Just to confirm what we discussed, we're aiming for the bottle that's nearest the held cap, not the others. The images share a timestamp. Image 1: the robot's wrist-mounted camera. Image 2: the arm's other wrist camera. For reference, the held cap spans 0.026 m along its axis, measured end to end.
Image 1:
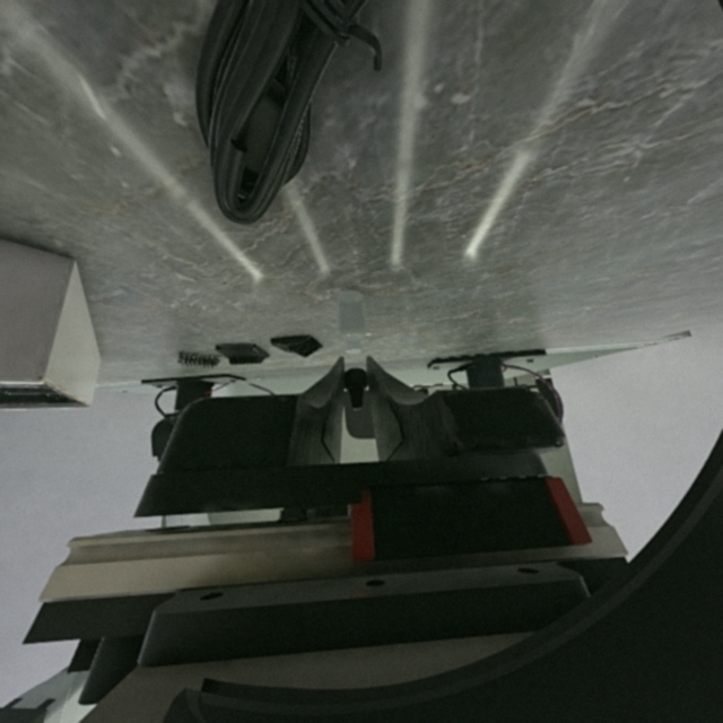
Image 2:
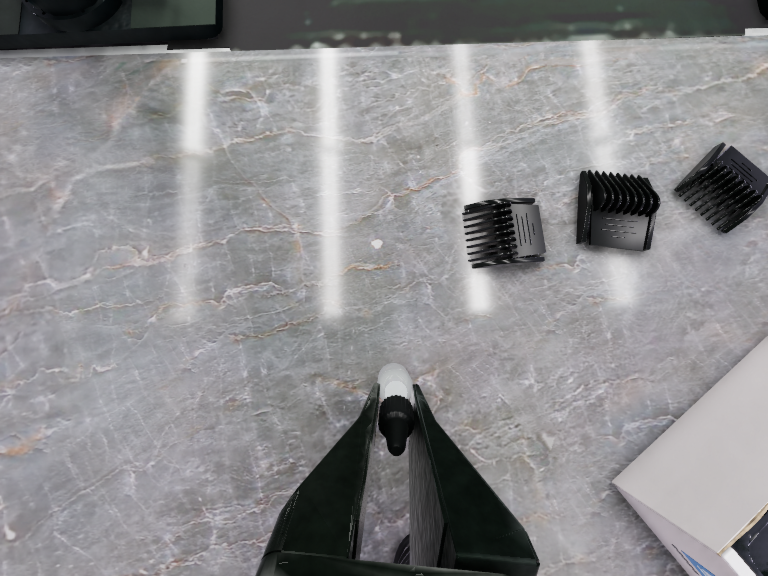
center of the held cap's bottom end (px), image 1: (355, 373)
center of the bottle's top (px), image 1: (353, 351)
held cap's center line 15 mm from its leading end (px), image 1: (356, 393)
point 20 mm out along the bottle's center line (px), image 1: (355, 379)
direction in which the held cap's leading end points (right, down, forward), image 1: [-0.07, -0.84, 0.54]
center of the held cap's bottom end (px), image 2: (396, 409)
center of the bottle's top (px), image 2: (396, 392)
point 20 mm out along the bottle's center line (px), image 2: (397, 402)
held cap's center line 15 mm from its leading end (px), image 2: (396, 432)
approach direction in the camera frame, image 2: [0.00, 0.13, 0.99]
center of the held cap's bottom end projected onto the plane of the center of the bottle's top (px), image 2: (394, 401)
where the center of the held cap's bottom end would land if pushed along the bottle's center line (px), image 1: (354, 350)
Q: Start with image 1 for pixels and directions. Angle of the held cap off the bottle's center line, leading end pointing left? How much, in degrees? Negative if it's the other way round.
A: 0
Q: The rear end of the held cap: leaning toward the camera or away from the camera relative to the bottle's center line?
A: toward
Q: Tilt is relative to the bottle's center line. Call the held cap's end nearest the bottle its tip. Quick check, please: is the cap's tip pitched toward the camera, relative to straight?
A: No
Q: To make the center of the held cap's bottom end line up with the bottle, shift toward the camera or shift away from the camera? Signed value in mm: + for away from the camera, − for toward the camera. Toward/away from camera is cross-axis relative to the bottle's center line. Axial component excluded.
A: 4.1
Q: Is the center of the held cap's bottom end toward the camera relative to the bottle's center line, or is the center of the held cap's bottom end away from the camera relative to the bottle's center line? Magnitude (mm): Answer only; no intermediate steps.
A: 4.1 mm toward
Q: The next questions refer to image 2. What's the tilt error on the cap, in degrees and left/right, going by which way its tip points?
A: 2° right
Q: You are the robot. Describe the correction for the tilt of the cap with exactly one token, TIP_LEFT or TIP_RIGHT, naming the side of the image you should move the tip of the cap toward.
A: TIP_LEFT
